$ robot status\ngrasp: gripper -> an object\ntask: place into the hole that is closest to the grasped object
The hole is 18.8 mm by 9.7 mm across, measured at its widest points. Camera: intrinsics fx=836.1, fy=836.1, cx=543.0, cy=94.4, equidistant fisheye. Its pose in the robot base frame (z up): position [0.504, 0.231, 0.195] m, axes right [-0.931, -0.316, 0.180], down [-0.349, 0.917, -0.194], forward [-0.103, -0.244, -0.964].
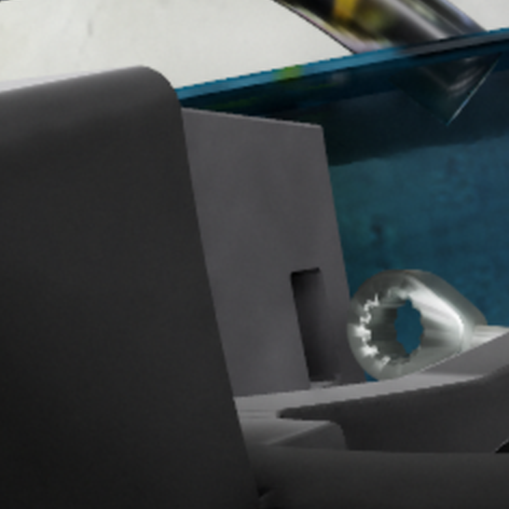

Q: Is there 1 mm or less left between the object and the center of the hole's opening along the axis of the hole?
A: No
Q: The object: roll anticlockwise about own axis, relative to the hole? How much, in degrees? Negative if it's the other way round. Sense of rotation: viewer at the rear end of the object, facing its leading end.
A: -8
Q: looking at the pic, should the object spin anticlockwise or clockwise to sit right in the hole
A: anticlockwise
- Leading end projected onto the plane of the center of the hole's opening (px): [315, 326]
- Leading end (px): [360, 321]
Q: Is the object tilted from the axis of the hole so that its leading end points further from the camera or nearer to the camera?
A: Further
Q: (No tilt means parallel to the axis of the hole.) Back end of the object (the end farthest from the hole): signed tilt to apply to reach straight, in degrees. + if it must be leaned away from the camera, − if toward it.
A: 7°
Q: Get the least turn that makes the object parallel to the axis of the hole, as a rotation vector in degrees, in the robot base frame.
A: [8, -4, 10]
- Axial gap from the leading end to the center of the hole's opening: 8.4 mm
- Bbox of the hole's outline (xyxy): [289, 267, 342, 391]
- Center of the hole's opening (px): [316, 327]
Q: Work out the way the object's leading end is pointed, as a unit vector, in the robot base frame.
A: [0.80, 0.23, -0.56]
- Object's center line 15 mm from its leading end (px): [443, 330]
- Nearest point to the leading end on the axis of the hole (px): [361, 322]
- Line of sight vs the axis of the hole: 57 degrees
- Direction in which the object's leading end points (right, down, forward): [-0.92, 0.04, 0.40]
